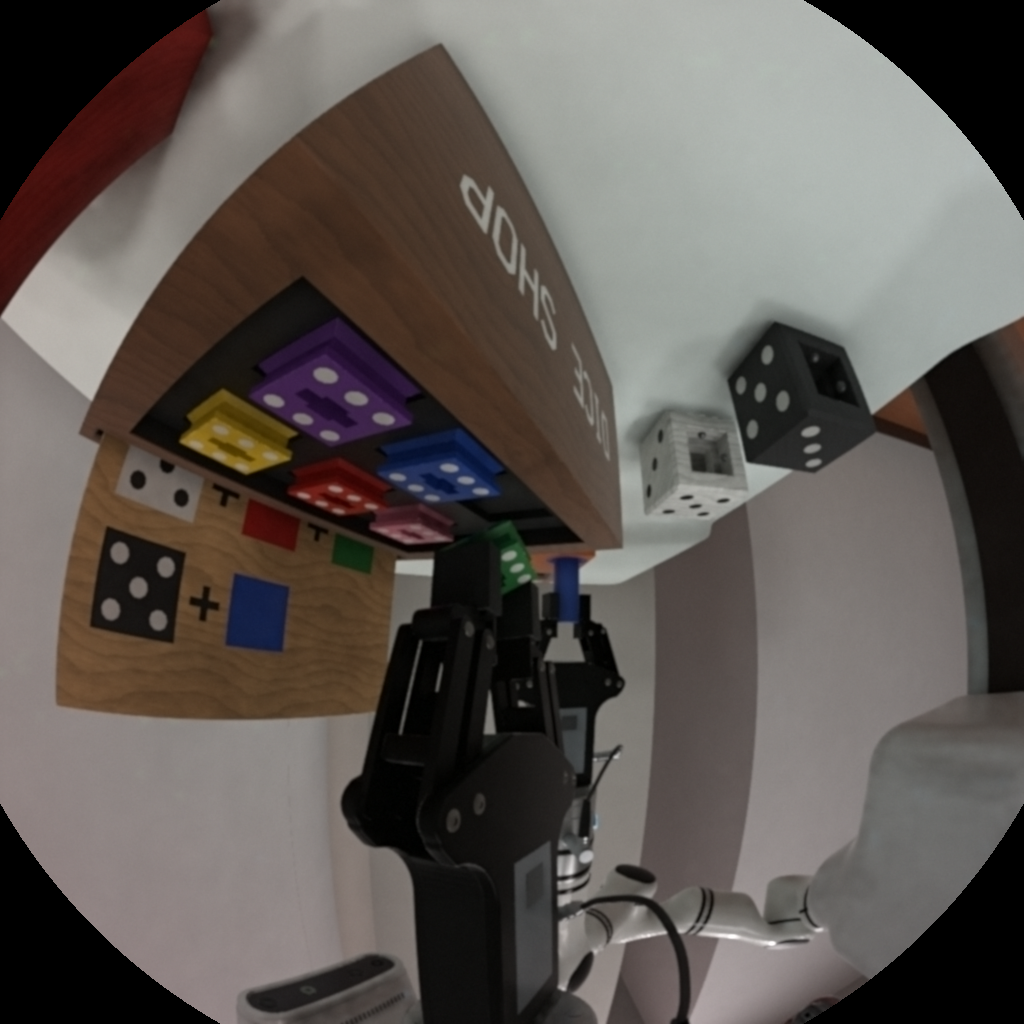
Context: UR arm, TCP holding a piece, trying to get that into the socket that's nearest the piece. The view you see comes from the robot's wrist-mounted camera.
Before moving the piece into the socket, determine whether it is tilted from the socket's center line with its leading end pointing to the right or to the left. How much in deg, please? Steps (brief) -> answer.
Leading end at (483, 551)
10 mm back along its center line: (492, 576)
If it were straight, that would be at (482, 581)
The difference has a component of 10.3 px to the right
At about 3.11 px/mm, that's 10.3 / 3.11 = 3.3 mm
Its back end leans asin(3.3 / 10) = 19° that way, so its leading end points to the left
Answer: 19° left
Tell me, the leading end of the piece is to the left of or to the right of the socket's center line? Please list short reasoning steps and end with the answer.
Leading end at (483, 551), socket at (505, 508)
Gap along the axis ≈ 18.5 mm
Pushed straight in, it lands at (487, 499)
Its miss has a component of 18.8 px to the left
Scale that way ≈ 2.82 px/mm
Offset = 18.8 / 2.82 = 6.7 mm
Answer: Left
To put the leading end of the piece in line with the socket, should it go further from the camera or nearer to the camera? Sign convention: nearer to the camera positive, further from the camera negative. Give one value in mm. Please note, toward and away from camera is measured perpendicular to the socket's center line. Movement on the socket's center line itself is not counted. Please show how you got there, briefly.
Leading end at (483, 551), socket at (505, 508)
Gap along the axis ≈ 18.5 mm
Pushed straight in, it lands at (487, 499)
Its miss has a component of 7.8 px nearer to the camera
Scale that way ≈ 0.94 px/mm
Offset = 7.8 / 0.94 = 8.3 mm
Answer: -8.3
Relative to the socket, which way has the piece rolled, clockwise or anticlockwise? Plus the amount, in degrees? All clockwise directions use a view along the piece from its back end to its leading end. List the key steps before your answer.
Across its leading end, its midline runs from (451, 566) to (517, 536)
Matched to the socket, that would run from (454, 569) to (515, 533)
So it's rolled about 9° clockwise
Answer: 9° clockwise
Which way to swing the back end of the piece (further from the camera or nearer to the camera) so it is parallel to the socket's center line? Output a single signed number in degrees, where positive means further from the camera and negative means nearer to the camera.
23
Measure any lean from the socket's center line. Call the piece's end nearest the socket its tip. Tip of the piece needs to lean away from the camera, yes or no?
No
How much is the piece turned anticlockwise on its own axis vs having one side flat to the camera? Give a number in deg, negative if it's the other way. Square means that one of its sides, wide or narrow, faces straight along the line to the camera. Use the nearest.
10
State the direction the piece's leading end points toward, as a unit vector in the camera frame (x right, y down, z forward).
[-0.31, -0.72, 0.62]
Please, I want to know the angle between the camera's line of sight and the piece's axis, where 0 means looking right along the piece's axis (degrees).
56
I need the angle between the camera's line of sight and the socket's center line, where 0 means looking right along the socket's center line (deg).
71
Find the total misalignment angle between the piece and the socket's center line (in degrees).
30
